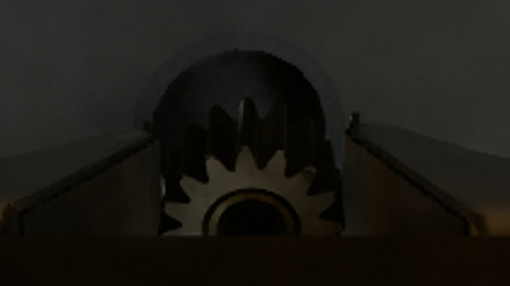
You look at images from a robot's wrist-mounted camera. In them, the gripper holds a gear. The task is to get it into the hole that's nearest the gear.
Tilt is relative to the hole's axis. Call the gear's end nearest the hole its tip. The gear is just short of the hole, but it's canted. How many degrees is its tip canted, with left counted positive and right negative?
-9°
